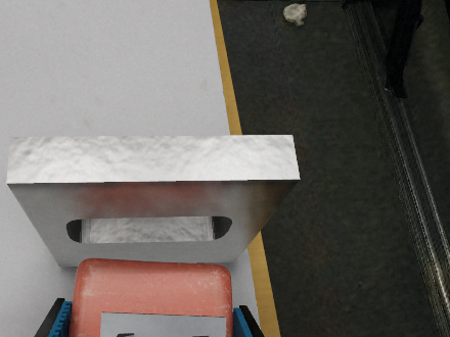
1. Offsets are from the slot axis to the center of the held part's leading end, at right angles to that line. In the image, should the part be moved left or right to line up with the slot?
Left
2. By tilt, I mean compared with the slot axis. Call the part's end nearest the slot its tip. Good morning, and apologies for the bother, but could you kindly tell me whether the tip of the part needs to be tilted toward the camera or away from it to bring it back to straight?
Toward
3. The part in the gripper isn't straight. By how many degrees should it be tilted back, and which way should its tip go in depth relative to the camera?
5°, tip toward the camera
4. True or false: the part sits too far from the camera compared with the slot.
True
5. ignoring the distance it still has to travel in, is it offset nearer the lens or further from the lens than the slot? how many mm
further from the lens, 12.3 mm
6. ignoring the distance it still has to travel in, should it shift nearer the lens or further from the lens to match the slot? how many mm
nearer the lens, 12.3 mm
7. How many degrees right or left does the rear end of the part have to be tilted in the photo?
5° right.
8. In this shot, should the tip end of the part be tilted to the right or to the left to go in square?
It should be tilted to the left.
